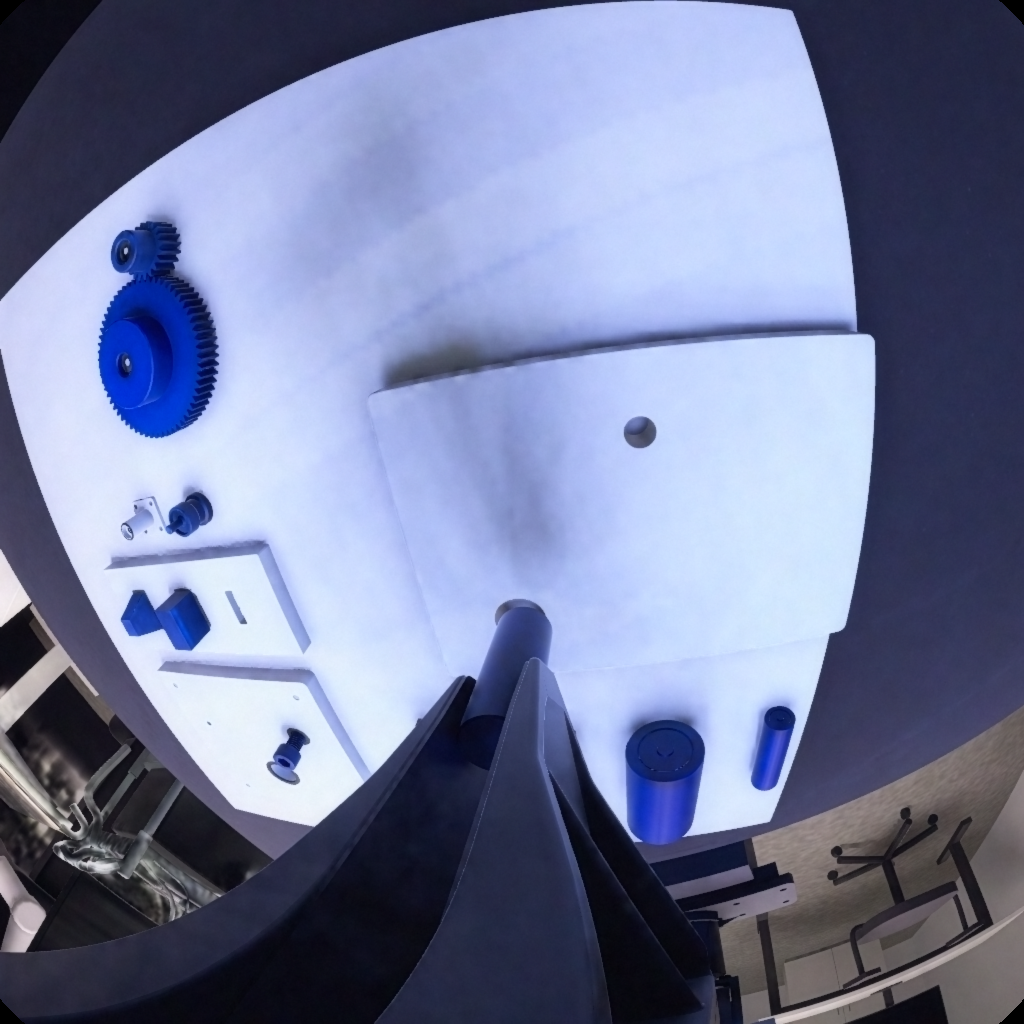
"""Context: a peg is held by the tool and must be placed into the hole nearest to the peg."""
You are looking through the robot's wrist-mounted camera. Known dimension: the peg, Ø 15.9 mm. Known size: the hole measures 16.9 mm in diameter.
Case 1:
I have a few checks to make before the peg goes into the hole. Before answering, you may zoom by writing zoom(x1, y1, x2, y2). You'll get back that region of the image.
zoom(400, 440, 740, 780)
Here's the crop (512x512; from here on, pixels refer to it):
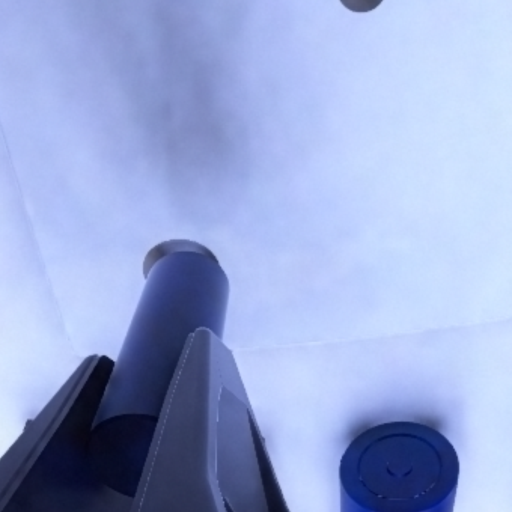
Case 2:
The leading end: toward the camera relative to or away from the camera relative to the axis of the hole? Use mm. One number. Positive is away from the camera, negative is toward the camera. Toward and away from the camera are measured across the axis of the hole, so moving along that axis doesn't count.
-11
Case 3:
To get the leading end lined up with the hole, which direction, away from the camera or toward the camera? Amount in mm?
Away, 11 mm
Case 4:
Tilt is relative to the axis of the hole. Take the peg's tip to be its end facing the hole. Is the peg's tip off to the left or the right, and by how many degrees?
The right, 3°
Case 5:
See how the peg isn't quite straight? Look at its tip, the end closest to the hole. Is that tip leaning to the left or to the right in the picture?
Right
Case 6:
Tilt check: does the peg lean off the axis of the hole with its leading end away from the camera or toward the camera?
Away
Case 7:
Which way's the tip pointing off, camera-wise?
Away from the camera.
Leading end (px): (188, 287)
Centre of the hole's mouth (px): (181, 271)
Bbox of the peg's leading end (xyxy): [147, 250, 229, 322]
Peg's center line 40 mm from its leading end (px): (154, 418)
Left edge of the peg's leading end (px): (147, 280)
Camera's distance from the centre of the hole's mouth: 16.3 cm
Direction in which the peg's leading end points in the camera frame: [0.14, -0.25, 0.96]
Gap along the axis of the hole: 20 mm
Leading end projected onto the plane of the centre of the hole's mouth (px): (196, 230)
